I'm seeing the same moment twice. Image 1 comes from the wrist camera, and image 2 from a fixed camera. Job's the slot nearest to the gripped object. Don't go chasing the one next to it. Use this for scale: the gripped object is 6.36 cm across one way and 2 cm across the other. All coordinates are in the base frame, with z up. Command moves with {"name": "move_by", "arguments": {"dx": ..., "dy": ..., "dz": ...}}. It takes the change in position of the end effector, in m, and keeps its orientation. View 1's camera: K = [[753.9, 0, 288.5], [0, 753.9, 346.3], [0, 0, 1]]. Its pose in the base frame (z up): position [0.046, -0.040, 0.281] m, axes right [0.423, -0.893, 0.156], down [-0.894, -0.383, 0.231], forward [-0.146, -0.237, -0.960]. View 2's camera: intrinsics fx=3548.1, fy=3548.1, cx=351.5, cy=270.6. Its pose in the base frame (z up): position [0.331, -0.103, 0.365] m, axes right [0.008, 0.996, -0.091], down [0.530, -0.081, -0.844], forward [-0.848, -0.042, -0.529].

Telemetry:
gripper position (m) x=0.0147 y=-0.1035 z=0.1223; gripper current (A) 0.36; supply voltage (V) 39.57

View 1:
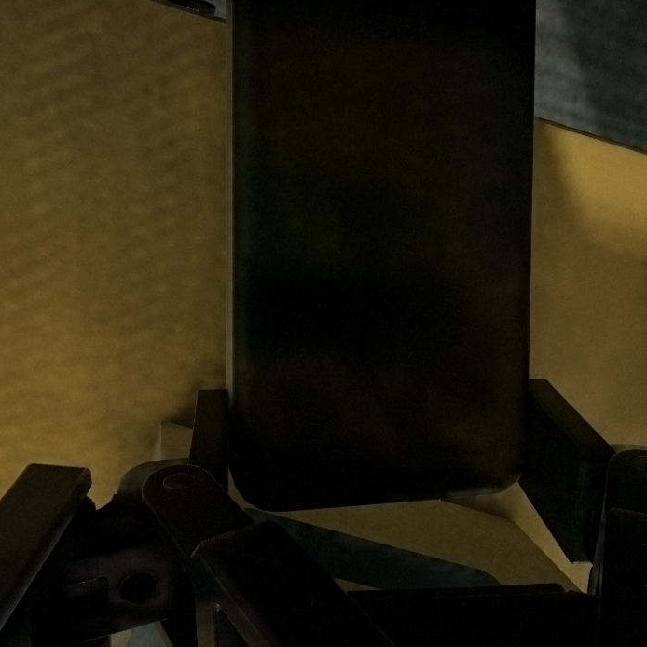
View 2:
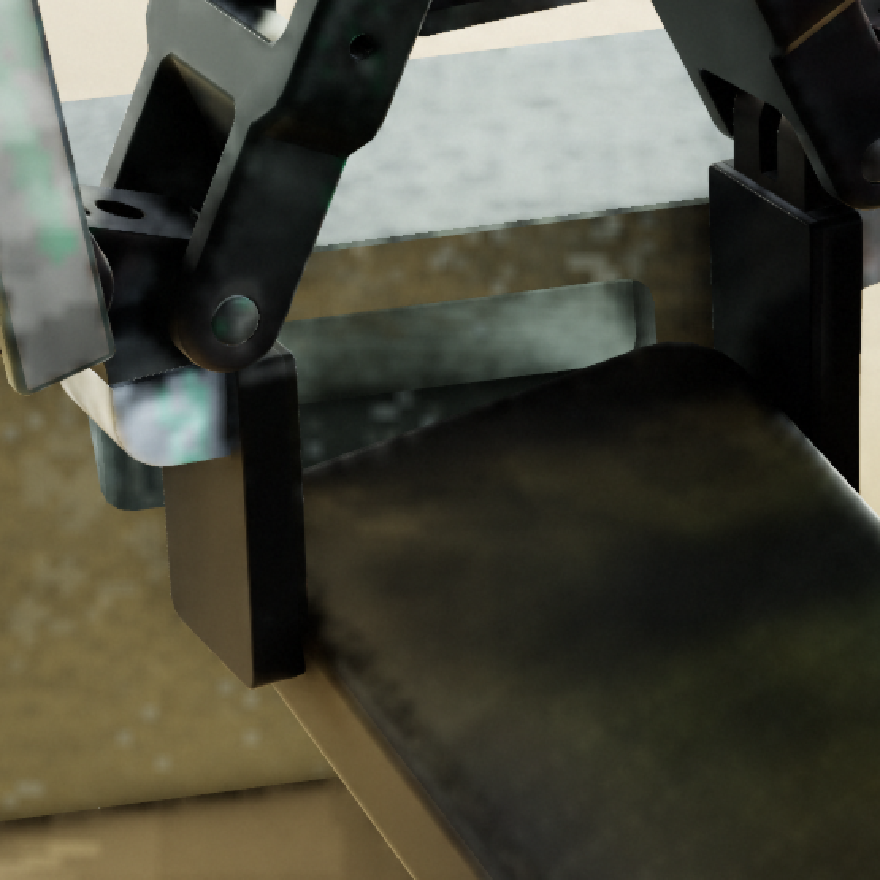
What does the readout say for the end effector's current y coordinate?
-0.1035

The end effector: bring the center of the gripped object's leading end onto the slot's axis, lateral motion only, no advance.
{"name": "move_by", "arguments": {"dx": 0.0008, "dy": -0.0086, "dz": 0.0009}}

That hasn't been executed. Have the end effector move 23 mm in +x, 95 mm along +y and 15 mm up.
{"name": "move_by", "arguments": {"dx": 0.0230, "dy": 0.0950, "dz": 0.0150}}
